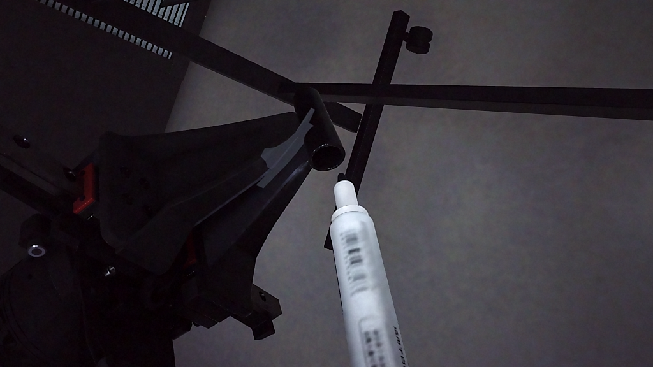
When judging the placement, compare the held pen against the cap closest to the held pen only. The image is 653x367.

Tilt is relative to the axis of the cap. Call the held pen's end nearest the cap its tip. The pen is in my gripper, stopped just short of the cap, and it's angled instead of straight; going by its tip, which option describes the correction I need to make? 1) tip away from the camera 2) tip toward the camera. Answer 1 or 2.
2
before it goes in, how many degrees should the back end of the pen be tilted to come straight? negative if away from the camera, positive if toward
-6°
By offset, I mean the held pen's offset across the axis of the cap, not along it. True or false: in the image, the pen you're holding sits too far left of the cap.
False
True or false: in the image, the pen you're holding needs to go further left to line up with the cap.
True
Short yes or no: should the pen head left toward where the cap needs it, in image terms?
Yes
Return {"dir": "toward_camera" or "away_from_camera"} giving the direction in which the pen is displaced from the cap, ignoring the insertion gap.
{"dir": "away_from_camera"}
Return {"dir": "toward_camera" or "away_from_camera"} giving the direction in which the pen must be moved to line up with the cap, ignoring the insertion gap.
{"dir": "toward_camera"}
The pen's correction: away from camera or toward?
Toward the camera.
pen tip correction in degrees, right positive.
-6
